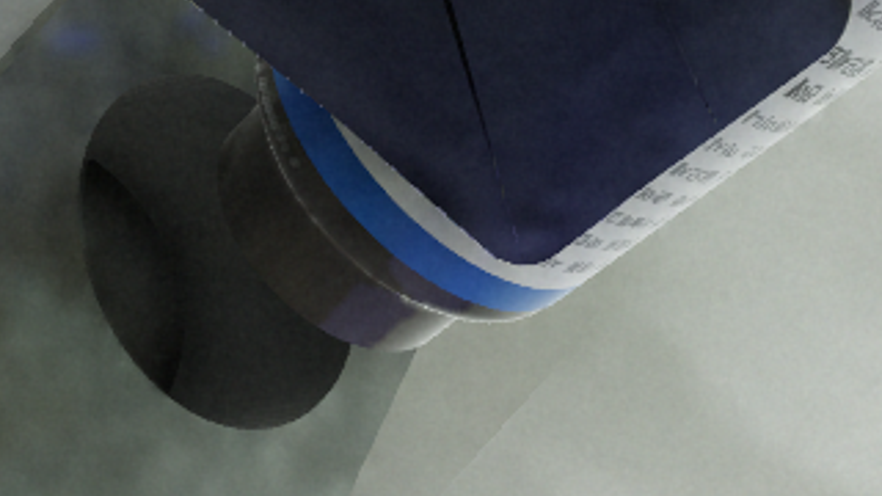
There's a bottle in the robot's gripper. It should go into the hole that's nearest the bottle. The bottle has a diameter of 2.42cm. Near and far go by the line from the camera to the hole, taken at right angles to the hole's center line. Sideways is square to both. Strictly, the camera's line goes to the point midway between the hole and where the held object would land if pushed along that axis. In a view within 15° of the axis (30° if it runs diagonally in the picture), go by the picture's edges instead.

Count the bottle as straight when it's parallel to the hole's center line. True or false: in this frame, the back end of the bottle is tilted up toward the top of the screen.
True

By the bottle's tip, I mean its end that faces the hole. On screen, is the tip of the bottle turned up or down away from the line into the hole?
down

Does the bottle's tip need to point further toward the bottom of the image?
No

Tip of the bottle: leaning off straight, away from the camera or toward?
Away

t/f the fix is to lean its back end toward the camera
false
